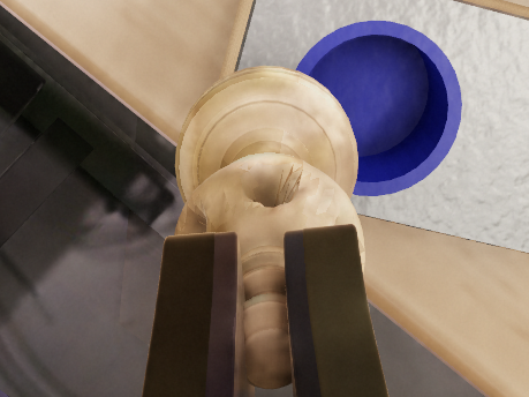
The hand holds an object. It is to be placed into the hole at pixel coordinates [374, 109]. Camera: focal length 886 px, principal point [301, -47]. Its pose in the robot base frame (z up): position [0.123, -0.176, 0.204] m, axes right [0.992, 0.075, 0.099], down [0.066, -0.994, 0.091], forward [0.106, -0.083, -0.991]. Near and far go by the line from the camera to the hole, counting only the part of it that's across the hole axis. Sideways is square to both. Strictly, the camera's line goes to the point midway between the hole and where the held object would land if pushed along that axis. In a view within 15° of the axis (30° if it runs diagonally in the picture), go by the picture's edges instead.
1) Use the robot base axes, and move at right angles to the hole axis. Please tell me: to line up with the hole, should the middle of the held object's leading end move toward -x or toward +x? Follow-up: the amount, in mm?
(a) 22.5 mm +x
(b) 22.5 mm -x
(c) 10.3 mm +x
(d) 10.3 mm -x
a

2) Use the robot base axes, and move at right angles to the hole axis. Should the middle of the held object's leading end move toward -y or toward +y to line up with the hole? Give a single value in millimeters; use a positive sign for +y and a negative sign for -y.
+0.8

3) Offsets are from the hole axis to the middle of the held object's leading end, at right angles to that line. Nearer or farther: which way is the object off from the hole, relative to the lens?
Nearer

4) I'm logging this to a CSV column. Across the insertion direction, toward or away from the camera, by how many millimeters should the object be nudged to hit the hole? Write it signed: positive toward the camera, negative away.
-9.7

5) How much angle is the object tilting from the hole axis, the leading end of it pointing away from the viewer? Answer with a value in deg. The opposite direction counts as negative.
+4.6

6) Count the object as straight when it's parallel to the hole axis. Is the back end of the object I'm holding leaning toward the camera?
Yes.

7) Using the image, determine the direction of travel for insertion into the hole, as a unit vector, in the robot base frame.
[0.00, 0.00, -1.00]

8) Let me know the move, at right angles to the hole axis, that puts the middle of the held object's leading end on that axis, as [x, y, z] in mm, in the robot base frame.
[22.5, 0.8, 0.0]

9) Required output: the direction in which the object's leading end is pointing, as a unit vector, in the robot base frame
[0.07, -0.05, -1.00]

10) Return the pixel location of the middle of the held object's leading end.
[266, 151]

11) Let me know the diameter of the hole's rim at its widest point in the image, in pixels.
151 px

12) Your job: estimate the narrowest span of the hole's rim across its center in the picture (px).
145 px

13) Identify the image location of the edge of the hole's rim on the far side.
[403, 175]

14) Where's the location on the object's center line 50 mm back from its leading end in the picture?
[265, 273]

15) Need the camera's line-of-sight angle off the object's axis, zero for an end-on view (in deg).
14.4°

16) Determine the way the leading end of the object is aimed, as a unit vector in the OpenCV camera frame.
[-0.04, -0.03, 1.00]

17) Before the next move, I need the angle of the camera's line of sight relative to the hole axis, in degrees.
18.3°

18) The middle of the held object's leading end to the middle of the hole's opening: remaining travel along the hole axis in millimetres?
27.1 mm

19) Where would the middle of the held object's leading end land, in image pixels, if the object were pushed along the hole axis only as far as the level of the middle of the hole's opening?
[258, 107]
